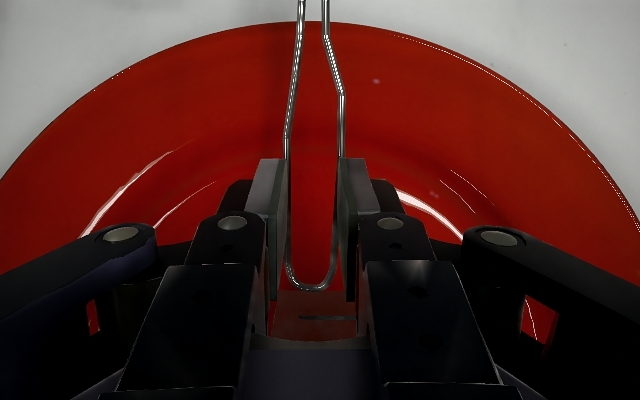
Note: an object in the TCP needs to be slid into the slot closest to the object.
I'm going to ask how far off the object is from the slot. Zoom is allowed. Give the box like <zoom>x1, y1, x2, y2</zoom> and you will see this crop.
<zoom>160, 70, 420, 330</zoom>
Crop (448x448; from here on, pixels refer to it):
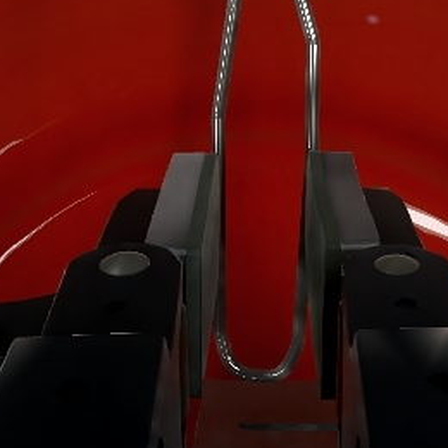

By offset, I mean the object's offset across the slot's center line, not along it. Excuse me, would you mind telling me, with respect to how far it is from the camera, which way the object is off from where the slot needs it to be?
Too far from the camera

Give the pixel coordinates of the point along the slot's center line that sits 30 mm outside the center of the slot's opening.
x=296, y=241

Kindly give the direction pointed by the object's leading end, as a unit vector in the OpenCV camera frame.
[-0.03, 0.96, 0.26]

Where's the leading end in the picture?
x=256, y=381

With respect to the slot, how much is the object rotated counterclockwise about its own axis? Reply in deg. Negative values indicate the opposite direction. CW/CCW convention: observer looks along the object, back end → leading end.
-16

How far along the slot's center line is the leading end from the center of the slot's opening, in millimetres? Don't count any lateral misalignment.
5.2 mm

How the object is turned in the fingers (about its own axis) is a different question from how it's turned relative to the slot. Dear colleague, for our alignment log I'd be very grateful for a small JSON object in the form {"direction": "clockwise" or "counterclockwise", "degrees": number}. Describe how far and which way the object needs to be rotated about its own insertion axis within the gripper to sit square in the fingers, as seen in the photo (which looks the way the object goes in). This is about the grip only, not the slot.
{"direction": "counterclockwise", "degrees": 15}

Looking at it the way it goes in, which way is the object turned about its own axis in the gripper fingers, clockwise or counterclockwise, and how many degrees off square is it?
15° clockwise

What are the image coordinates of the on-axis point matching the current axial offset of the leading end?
x=292, y=395

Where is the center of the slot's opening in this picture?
x=291, y=427

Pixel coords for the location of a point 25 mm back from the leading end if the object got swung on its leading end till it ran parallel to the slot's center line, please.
x=259, y=234

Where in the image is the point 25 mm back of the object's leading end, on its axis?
x=260, y=239

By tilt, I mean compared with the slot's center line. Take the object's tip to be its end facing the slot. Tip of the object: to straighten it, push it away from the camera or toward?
Toward

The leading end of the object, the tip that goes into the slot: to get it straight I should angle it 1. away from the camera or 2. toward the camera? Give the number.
2

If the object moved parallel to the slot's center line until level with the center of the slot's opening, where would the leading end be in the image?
x=255, y=411
